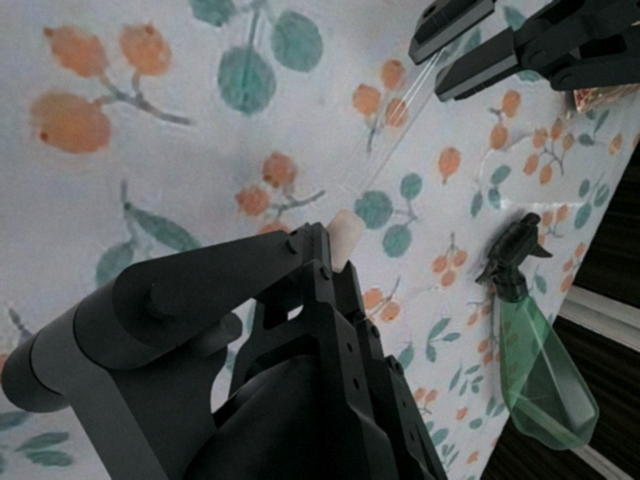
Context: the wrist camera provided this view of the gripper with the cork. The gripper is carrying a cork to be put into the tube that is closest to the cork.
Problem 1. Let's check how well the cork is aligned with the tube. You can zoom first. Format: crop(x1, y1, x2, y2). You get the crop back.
crop(320, 130, 440, 250)
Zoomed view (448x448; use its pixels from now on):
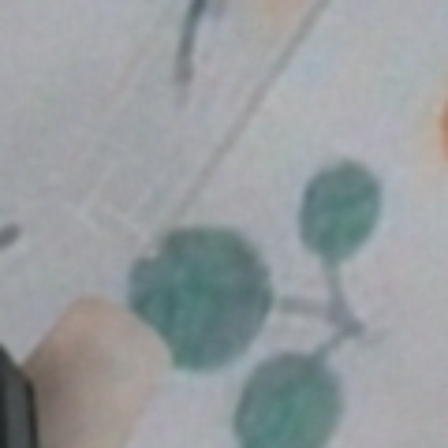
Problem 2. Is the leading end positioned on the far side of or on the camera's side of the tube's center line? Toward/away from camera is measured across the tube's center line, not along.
Camera's side
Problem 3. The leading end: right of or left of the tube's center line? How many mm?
11 mm right
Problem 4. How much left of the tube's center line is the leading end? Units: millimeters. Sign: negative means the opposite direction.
-11
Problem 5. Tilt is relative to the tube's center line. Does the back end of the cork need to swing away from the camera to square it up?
Yes
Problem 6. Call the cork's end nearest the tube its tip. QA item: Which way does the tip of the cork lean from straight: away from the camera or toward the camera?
The tip leans 16° away from the camera.
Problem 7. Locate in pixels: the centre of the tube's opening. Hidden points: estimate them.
(100, 221)
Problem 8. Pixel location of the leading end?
(122, 331)
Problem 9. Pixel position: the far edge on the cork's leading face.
(108, 348)
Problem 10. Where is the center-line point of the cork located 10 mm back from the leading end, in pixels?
(83, 389)
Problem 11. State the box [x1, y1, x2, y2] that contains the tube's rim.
[51, 186, 149, 255]
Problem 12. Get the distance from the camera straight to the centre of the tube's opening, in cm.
15.8 cm
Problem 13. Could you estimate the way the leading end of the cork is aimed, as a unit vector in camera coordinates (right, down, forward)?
[0.55, -0.79, 0.27]
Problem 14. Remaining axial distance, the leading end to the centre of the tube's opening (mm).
13 mm
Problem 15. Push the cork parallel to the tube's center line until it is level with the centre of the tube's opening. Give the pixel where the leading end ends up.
(174, 254)
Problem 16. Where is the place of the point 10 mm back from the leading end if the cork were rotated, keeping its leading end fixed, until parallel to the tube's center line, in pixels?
(81, 392)
